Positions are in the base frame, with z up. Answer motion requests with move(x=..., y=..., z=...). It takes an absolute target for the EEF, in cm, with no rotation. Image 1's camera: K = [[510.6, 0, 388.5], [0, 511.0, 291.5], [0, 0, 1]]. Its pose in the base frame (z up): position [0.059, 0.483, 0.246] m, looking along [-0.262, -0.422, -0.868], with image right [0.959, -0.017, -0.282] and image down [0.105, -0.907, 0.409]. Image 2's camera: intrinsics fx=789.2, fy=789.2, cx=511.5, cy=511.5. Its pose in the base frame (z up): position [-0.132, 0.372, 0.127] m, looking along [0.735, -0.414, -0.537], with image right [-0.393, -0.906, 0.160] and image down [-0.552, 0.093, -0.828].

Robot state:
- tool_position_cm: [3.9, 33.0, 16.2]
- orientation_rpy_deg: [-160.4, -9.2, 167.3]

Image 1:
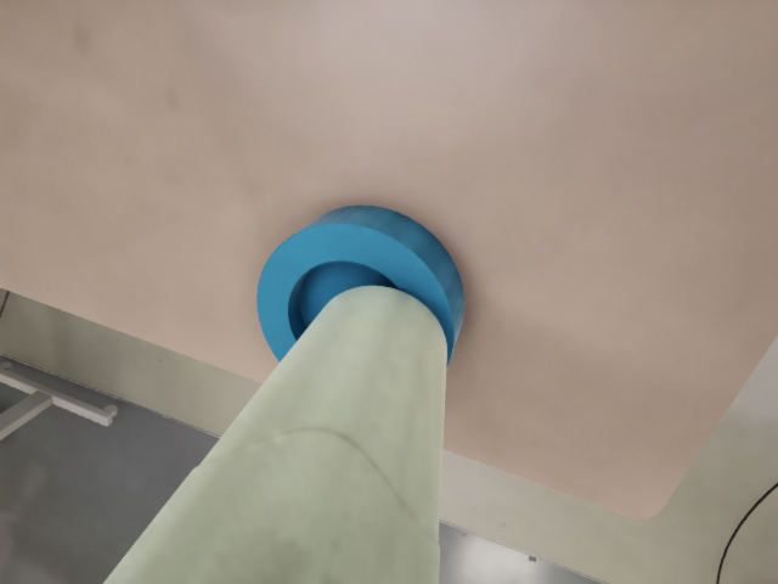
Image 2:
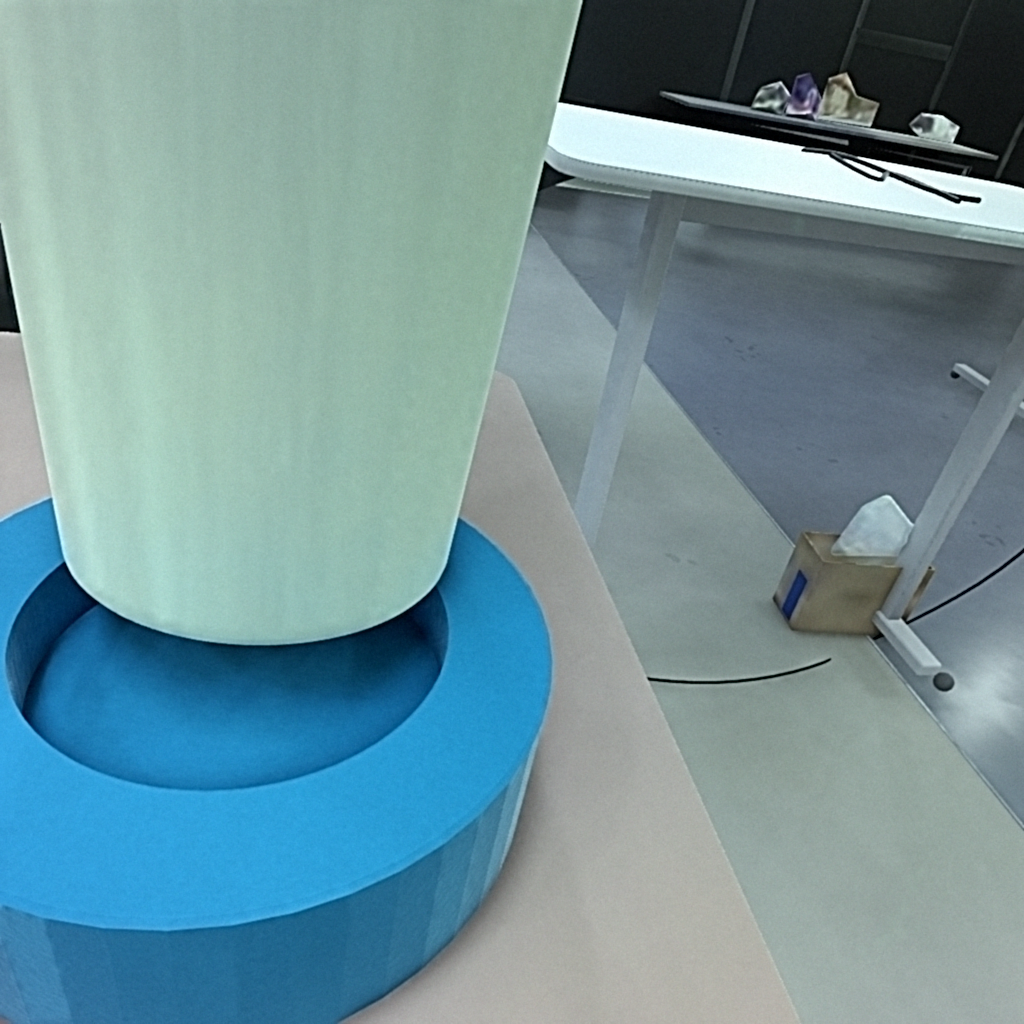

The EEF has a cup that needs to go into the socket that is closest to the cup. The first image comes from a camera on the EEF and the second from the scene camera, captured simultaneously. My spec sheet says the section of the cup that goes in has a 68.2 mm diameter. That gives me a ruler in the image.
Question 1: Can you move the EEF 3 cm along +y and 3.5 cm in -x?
move(x=0.4, y=36.0, z=16.2)
